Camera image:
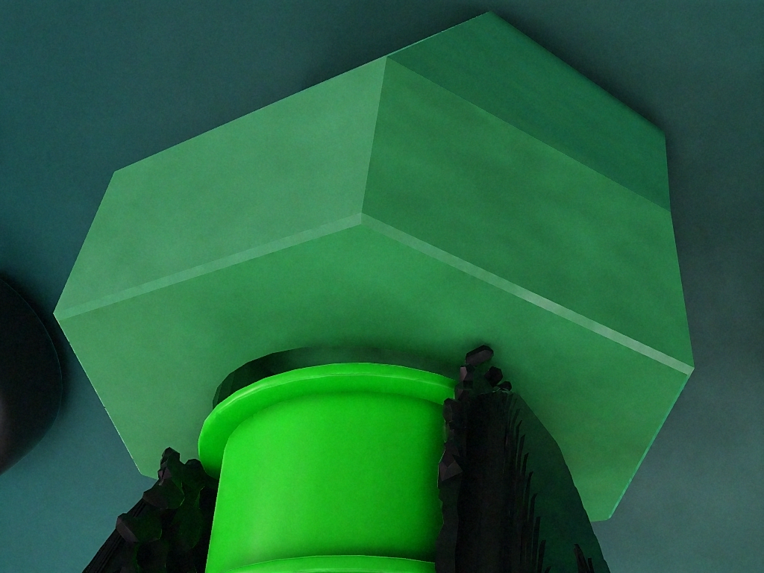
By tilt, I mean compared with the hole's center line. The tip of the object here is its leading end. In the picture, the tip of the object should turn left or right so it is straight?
right
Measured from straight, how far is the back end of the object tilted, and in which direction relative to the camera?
3.0°, toward the camera
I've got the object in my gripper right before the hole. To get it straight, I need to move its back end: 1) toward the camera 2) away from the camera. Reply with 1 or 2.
2
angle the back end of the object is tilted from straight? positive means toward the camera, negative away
+3.0°
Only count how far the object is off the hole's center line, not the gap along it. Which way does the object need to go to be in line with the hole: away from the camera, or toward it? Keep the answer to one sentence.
It needs to go away from the camera.
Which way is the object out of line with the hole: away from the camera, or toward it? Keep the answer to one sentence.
It is out of line toward the camera.
